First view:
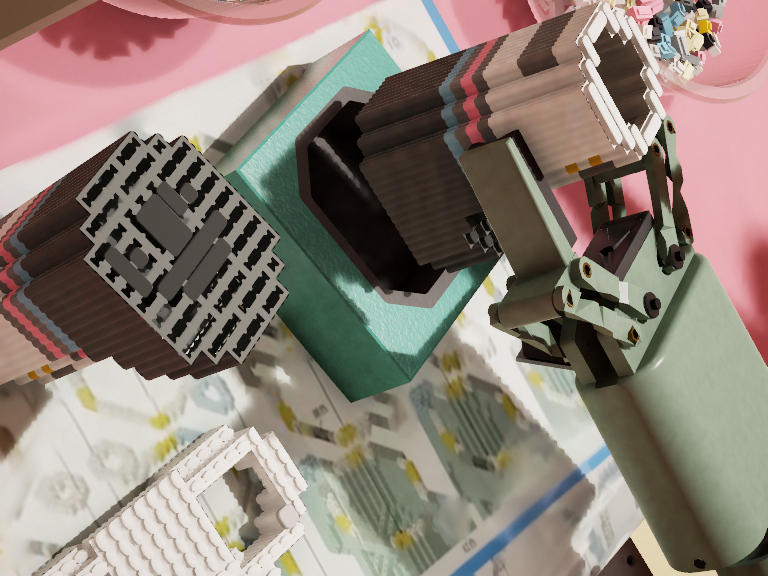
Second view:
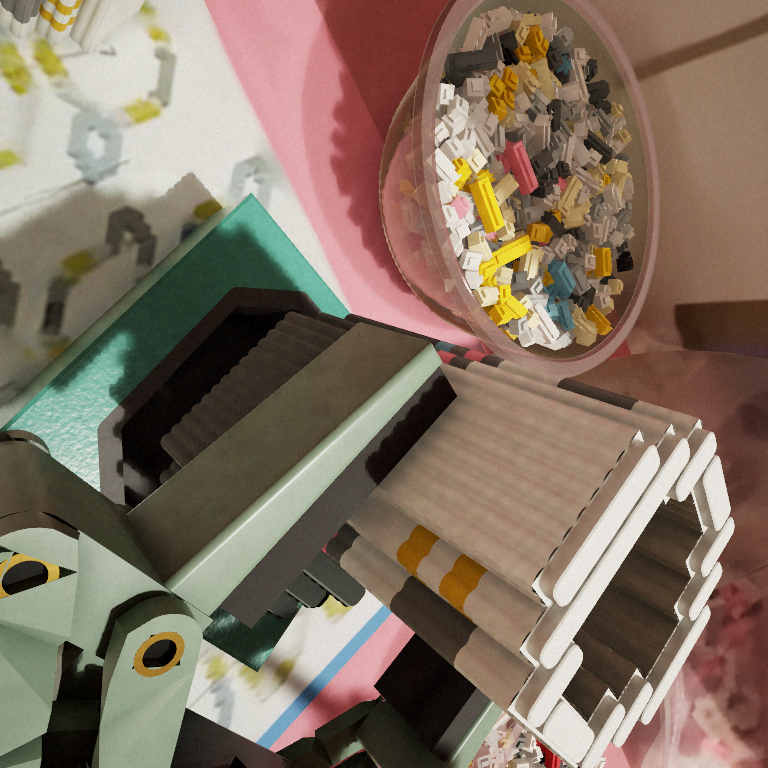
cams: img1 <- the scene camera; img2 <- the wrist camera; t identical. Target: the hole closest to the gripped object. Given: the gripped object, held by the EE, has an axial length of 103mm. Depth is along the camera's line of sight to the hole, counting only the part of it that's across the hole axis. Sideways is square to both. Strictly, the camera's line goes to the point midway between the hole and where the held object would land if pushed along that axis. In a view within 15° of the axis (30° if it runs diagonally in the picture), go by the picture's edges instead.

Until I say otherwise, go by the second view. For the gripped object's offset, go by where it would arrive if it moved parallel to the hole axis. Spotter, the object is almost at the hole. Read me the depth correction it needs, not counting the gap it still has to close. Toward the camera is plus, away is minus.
+3.6 mm

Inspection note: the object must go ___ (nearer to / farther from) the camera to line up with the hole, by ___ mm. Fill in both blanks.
Nearer to, 3.6 mm

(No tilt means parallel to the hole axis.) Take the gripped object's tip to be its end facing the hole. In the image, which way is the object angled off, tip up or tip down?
Tip up

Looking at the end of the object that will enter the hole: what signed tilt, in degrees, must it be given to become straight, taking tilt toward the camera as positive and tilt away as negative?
-3°
